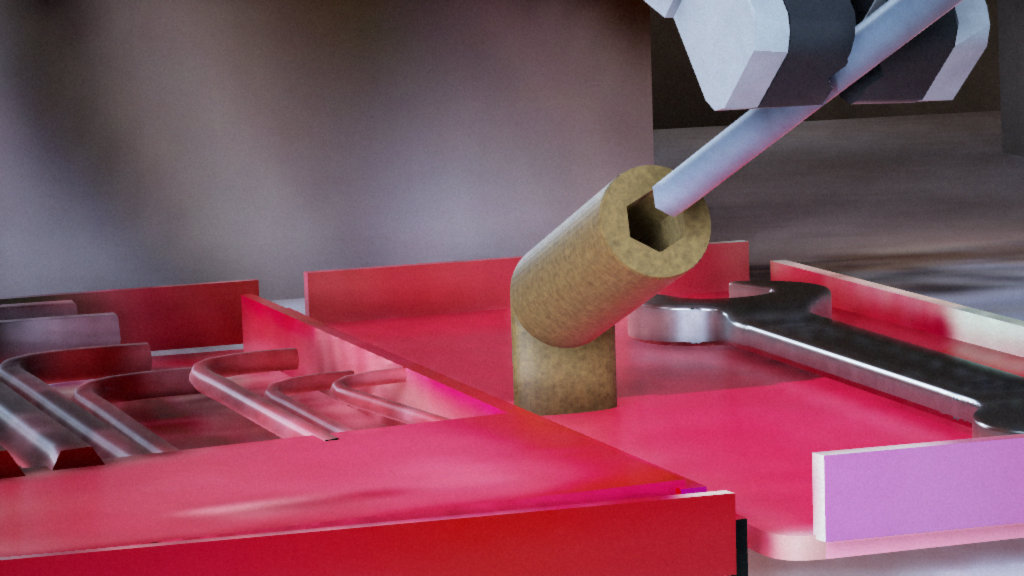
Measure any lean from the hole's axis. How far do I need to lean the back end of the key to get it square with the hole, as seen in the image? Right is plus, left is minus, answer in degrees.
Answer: -3°

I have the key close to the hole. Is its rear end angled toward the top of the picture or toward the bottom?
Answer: Top

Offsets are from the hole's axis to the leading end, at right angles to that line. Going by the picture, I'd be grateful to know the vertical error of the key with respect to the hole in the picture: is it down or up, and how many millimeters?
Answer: Up, 1.9 mm

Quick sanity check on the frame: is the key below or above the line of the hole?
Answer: Above

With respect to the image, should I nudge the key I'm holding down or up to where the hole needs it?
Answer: down
